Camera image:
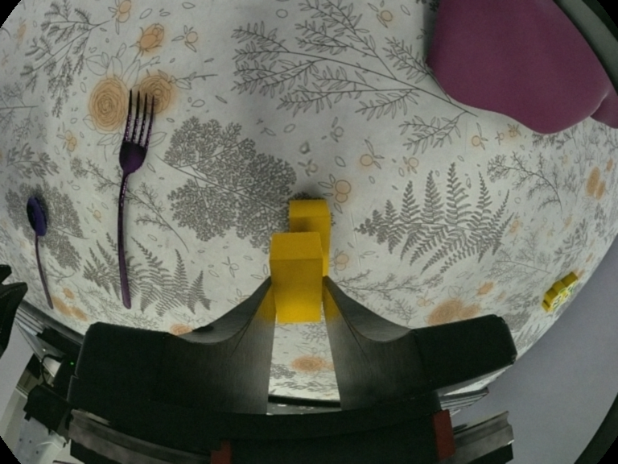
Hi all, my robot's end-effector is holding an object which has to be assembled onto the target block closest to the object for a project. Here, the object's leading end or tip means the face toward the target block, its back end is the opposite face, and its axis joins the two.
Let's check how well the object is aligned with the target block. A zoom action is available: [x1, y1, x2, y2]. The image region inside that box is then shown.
[230, 190, 360, 320]
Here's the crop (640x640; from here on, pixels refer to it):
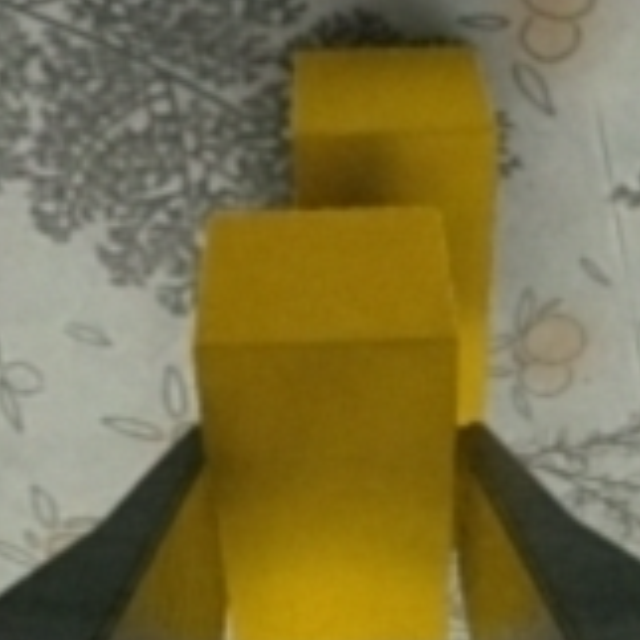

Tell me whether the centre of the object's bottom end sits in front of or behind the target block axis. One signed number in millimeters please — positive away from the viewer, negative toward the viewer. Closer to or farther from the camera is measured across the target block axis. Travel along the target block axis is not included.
3.2

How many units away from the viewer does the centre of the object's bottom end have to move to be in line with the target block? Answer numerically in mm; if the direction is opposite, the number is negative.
-3.2

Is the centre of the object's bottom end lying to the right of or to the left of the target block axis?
left

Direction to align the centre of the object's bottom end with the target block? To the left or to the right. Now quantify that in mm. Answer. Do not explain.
right, 8.9 mm

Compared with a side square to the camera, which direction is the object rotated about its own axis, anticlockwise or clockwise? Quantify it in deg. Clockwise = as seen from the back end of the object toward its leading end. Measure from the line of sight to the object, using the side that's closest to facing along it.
anticlockwise, 1.2°

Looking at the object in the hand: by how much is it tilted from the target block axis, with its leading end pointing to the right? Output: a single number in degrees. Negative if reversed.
0.2

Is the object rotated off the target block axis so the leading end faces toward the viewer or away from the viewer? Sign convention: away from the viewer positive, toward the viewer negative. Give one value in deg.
-1.3

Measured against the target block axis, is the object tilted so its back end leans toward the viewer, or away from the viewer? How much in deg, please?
away, 1.3°
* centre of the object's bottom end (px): (330, 377)
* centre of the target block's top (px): (396, 299)
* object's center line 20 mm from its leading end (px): (333, 491)
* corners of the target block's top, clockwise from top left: (289, 132), (501, 125), (486, 439), (307, 446)
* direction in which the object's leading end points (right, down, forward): [-0.05, -0.53, 0.84]
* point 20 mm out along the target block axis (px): (406, 397)
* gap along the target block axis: 11.2 mm
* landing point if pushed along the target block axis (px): (329, 323)
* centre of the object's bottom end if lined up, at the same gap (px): (401, 352)
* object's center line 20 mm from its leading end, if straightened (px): (333, 488)
